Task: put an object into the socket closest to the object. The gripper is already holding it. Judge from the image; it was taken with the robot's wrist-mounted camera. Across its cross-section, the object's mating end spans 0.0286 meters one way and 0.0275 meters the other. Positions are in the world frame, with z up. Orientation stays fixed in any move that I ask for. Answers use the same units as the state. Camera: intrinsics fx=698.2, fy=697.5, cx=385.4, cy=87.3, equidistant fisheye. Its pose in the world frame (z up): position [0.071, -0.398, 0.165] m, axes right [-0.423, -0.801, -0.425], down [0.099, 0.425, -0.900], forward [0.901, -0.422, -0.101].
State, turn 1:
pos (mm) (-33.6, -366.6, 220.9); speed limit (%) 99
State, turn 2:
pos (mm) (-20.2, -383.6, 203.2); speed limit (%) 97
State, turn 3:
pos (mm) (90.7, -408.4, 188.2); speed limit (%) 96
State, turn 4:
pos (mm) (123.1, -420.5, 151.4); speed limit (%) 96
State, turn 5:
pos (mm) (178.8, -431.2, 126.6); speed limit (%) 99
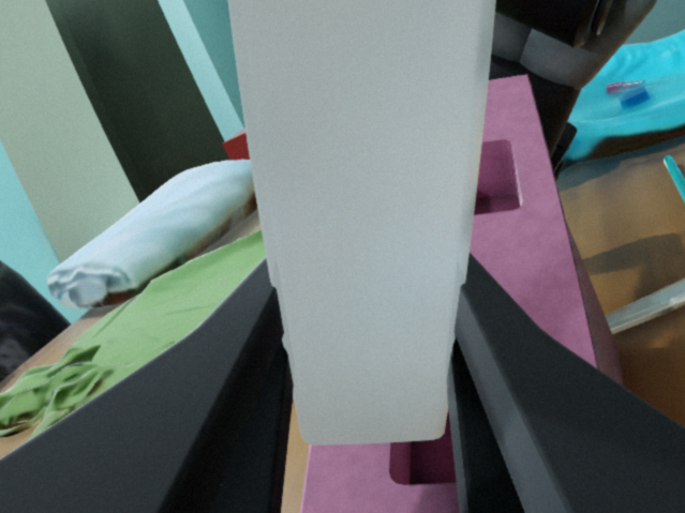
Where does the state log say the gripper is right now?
(178.8, -431.2, 126.6)
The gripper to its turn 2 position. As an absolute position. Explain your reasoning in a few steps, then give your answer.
Now at (178.8, -431.2, 126.6)
Move by (-199.0, 47.6, 76.6)
x: 178.8 - 199.0 = -20.2
y: -431.2 + 47.6 = -383.6
z: 126.6 + 76.6 = 203.2
Answer: (-20.2, -383.6, 203.2)
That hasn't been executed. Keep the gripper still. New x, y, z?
(178.8, -431.2, 126.6)
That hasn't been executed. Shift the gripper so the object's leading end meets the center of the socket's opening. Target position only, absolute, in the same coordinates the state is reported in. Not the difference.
(169.3, -445.0, 113.0)
